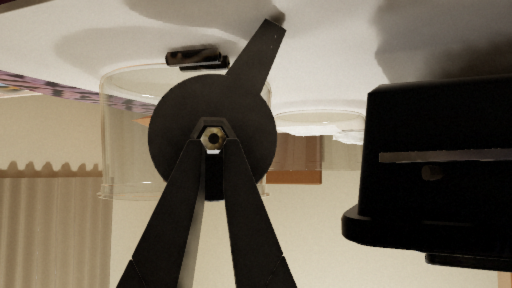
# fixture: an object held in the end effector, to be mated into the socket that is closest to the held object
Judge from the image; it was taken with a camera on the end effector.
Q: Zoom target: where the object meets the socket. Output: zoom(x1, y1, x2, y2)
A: zoom(170, 90, 270, 190)
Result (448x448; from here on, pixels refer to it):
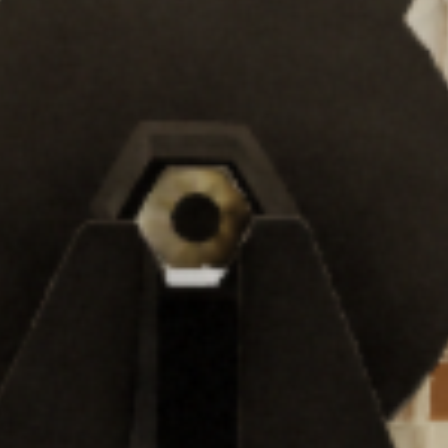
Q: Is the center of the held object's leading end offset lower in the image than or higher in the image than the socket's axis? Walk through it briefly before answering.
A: Leading end at [191, 242], socket at [195, 209]
Gap along the axis ≈ 4.1 mm
Pushed straight in, it lands at [191, 247]
Its miss has a component of 37.3 px down in the image
Scale that way ≈ 14.55 px/mm
Offset = 37.3 / 14.55 = 2.6 mm
Answer: Lower
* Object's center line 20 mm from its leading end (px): [195, 222]
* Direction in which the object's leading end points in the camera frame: [-0.12, 0.06, 0.99]
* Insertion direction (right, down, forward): [-0.11, 0.07, 0.99]
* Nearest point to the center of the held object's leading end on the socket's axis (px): [196, 204]
